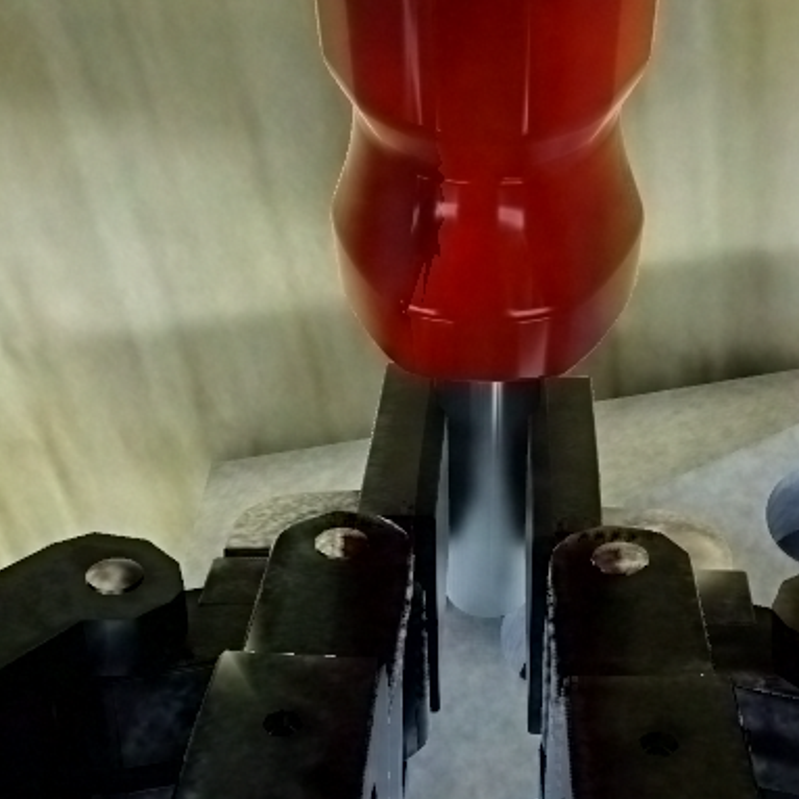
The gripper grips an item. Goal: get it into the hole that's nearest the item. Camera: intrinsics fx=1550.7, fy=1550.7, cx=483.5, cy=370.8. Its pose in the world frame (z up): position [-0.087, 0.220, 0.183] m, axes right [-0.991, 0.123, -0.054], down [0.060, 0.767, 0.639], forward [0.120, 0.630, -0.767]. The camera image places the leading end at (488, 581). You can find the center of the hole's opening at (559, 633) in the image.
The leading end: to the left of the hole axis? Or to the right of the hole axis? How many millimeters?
Left, 6.6 mm
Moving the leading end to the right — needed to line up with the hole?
Yes
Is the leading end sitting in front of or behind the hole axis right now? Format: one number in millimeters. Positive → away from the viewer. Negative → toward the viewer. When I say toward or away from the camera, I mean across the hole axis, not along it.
7.8
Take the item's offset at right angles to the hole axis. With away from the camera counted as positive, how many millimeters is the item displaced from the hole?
7.8 mm
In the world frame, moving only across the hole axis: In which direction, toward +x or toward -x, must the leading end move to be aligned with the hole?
-x
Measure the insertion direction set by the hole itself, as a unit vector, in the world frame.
[0.00, 0.95, -0.31]
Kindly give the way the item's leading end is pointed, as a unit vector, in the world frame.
[0.13, 0.98, -0.14]
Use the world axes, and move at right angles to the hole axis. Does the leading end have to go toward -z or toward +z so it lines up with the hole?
+z
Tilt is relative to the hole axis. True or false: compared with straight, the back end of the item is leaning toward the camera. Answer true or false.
false
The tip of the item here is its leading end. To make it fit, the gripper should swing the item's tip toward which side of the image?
Right
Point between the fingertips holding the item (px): (486, 450)
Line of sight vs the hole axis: 23 deg
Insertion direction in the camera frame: [0.13, 0.53, 0.84]
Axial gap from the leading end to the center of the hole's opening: 2.6 mm
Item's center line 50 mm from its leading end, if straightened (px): (419, 363)
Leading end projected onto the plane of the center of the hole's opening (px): (491, 590)
